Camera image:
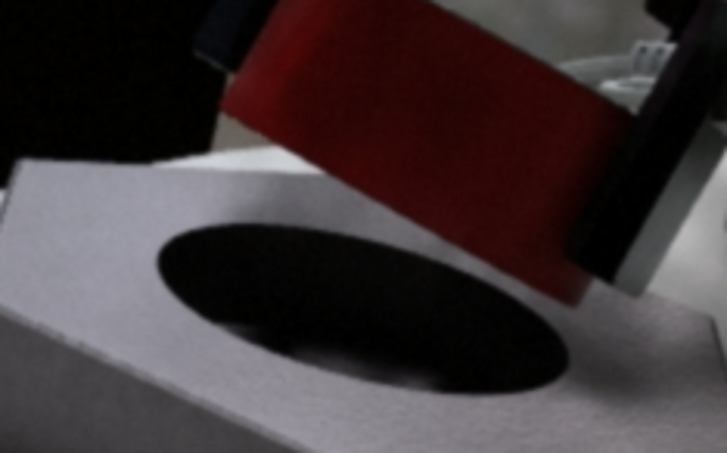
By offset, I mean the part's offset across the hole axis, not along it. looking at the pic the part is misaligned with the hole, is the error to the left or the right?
to the right
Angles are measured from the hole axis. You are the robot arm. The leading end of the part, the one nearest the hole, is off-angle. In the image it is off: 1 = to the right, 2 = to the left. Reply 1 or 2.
2
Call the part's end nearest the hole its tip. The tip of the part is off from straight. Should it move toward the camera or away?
away
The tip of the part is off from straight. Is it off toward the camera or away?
toward
